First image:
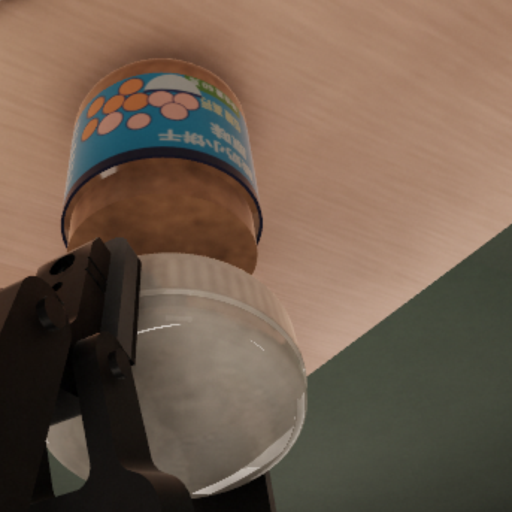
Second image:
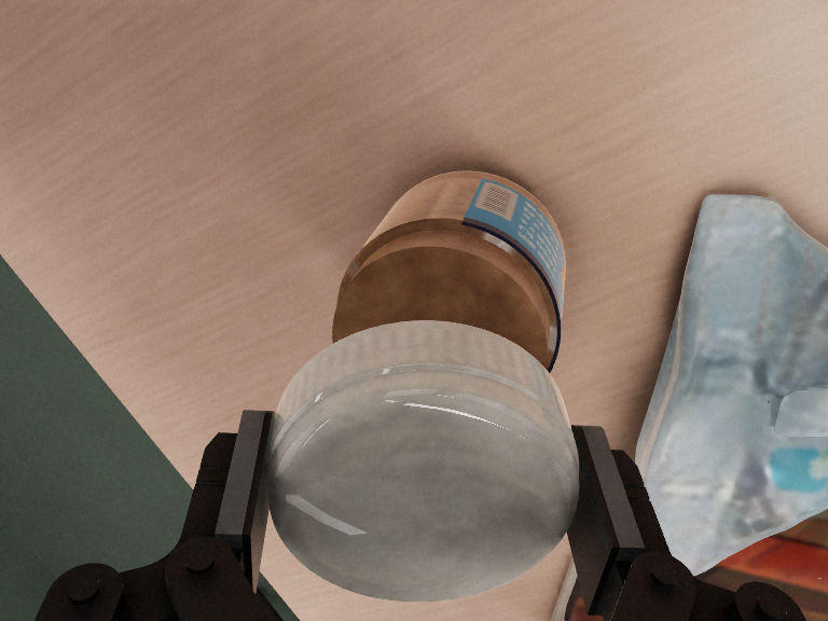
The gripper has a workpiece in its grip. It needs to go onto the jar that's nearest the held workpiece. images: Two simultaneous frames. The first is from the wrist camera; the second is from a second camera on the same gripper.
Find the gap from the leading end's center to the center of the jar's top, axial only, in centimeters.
3.76 cm

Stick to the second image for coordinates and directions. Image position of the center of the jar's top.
[436, 348]

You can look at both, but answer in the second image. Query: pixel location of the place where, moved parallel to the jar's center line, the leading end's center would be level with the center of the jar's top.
[447, 360]

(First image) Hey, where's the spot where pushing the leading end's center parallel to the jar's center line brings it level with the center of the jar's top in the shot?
[164, 254]

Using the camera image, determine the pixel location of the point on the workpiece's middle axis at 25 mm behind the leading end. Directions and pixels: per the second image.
[425, 519]

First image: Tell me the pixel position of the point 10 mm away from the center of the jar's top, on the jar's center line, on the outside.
[161, 288]

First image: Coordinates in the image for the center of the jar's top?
[161, 263]

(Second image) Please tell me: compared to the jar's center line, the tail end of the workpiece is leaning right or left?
Right

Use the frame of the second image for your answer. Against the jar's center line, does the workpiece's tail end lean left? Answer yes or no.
No

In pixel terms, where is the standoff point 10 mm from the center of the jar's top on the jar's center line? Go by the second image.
[430, 366]

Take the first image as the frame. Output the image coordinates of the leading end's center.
[166, 357]

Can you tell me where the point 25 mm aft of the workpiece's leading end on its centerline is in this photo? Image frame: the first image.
[169, 429]

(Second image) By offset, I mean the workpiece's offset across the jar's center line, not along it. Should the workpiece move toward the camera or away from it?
toward

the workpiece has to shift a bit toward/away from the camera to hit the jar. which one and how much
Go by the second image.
toward, 2.4 mm

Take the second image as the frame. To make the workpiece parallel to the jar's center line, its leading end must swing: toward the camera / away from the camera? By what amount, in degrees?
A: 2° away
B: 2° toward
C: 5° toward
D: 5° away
D

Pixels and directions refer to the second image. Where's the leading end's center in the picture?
[420, 436]

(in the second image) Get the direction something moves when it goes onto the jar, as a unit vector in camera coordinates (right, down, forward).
[0.21, -0.43, 0.88]

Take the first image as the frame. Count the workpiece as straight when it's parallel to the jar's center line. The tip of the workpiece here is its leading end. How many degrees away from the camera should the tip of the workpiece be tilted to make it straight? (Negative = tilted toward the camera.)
-16°

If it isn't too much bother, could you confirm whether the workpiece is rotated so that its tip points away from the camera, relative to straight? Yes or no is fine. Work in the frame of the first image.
Yes
